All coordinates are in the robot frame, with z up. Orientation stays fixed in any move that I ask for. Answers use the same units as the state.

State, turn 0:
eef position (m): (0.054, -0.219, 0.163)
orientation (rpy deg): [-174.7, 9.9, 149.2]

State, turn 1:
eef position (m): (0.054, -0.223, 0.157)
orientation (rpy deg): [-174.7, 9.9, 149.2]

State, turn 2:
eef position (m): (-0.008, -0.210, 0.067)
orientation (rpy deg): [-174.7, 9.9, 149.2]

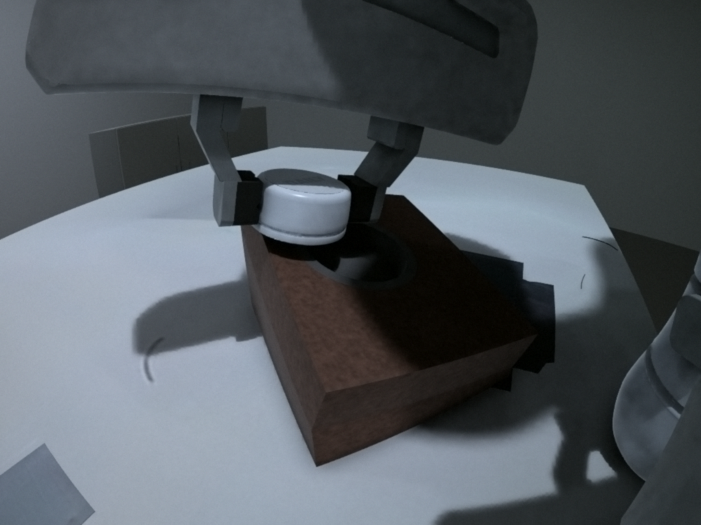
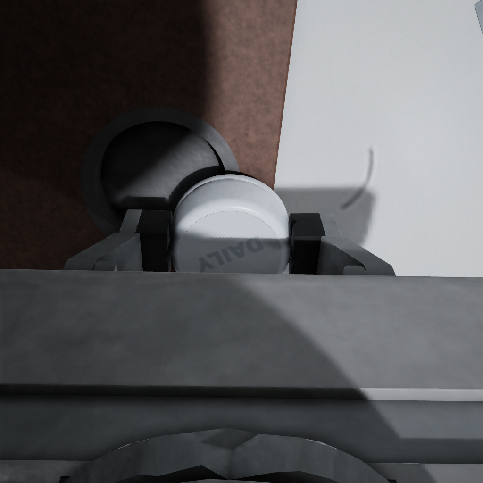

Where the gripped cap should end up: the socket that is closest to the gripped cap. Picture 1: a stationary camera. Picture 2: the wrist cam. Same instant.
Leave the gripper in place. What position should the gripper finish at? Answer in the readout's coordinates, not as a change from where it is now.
(-0.008, -0.210, 0.067)

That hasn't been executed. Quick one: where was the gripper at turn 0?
(0.054, -0.219, 0.163)
